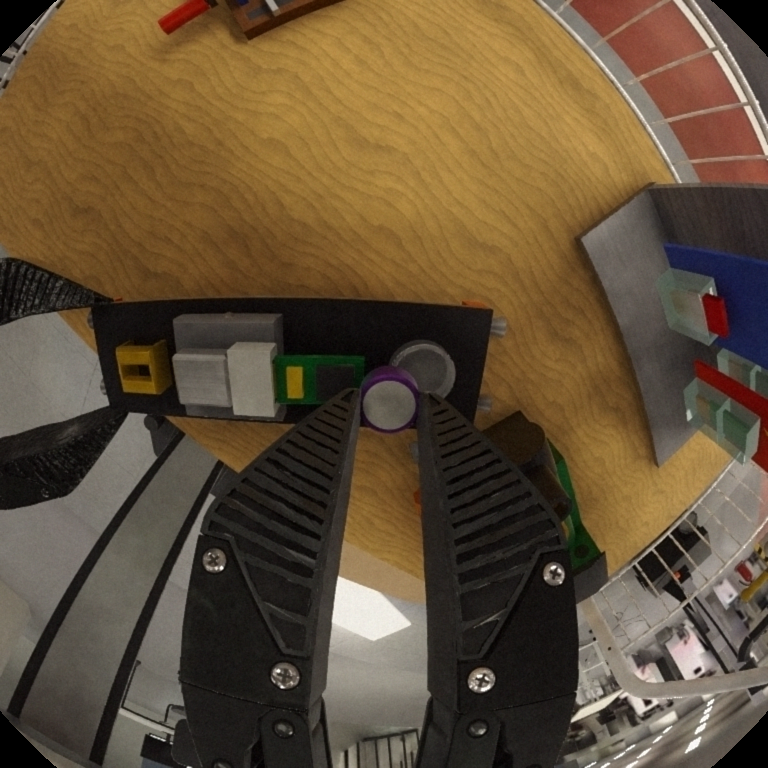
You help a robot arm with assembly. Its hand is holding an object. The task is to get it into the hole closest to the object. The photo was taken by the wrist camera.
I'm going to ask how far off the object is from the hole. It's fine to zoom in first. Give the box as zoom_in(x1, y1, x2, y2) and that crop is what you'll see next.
zoom_in(250, 270, 490, 510)
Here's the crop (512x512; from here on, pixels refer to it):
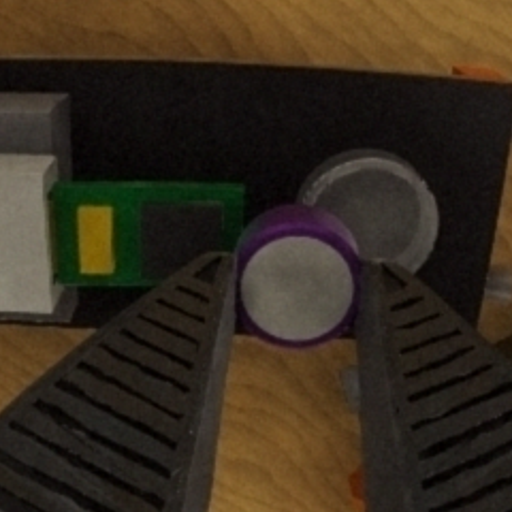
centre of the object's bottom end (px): (296, 263)
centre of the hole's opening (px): (368, 228)
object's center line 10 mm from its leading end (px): (297, 289)
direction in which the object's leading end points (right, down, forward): [0.01, -0.31, 0.95]
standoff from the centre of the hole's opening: 11.5 mm
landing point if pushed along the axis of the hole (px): (291, 233)
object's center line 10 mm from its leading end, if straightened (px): (301, 295)
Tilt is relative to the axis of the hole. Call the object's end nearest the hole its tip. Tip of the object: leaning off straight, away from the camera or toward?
Away
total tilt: 6 degrees
